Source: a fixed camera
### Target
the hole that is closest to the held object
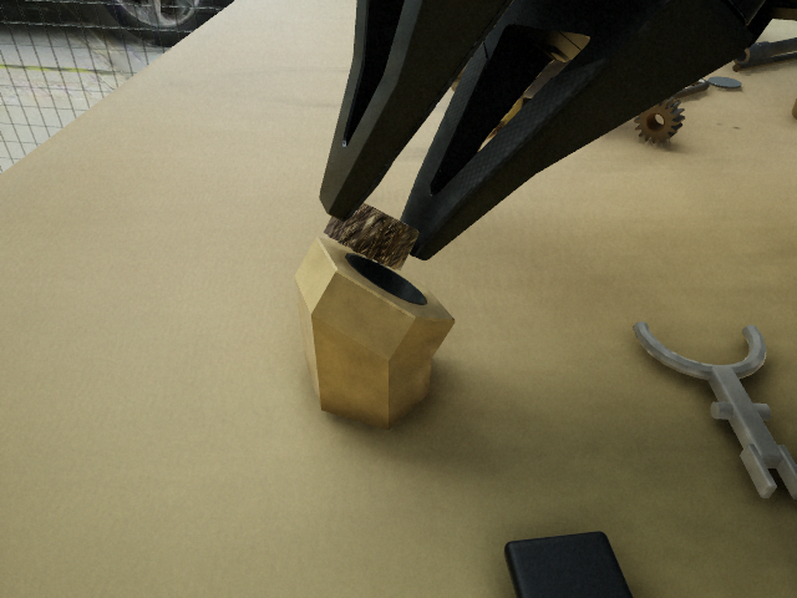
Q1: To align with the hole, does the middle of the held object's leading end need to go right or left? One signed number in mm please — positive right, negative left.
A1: 9

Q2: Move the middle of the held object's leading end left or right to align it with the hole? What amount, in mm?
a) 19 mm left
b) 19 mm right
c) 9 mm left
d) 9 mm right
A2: d

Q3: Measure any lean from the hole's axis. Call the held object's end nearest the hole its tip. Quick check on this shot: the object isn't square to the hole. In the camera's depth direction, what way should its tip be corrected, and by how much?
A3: Away from the camera, 7°

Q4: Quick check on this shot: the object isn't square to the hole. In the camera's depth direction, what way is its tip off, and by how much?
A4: Toward the camera, 7°

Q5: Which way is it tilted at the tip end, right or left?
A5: right

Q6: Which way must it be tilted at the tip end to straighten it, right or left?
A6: left

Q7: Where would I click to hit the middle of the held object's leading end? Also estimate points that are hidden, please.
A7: (362, 251)

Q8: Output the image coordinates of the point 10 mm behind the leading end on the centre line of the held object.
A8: (380, 214)

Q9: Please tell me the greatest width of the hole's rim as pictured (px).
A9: 86

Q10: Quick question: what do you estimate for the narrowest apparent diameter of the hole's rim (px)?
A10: 19

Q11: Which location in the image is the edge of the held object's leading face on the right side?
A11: (400, 270)

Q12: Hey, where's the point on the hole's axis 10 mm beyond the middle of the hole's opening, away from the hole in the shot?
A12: (407, 244)

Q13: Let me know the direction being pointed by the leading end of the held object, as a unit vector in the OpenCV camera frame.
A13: [-0.45, 0.88, 0.13]

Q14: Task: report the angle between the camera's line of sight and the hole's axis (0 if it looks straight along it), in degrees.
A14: 77

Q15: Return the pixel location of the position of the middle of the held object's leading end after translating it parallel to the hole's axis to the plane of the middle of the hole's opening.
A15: (355, 263)

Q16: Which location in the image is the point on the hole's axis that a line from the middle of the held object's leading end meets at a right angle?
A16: (393, 267)

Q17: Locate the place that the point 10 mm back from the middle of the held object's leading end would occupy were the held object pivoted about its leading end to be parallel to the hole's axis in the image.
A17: (382, 216)
